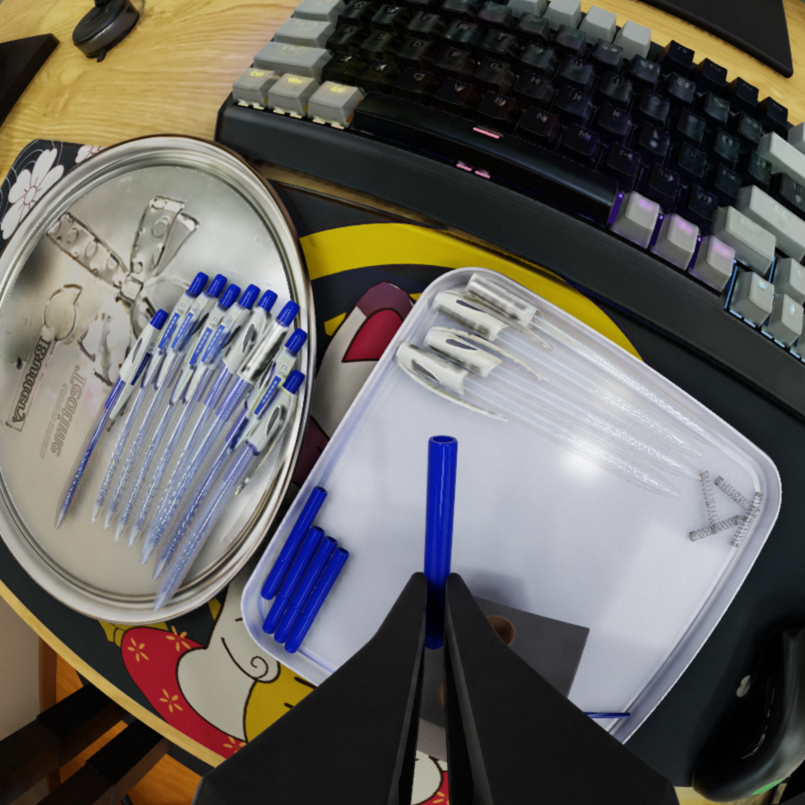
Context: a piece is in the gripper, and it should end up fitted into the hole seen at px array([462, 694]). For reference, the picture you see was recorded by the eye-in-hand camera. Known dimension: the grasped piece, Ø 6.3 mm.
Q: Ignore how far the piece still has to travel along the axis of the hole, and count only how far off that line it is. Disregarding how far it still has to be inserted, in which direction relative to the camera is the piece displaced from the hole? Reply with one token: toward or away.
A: away

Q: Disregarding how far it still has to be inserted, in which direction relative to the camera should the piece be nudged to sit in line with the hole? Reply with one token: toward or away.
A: toward

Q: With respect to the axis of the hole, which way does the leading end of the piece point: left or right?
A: Left

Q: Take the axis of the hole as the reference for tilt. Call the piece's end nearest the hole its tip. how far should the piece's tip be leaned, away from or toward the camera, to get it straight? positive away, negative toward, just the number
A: +17°
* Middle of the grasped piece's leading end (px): [433, 644]
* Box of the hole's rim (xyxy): [440, 675, 484, 713]
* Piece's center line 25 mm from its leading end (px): [437, 566]
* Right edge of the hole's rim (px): [484, 690]
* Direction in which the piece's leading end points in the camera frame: [-0.03, 0.98, 0.19]

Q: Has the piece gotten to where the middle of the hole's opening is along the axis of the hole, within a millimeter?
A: No
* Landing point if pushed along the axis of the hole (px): [438, 674]
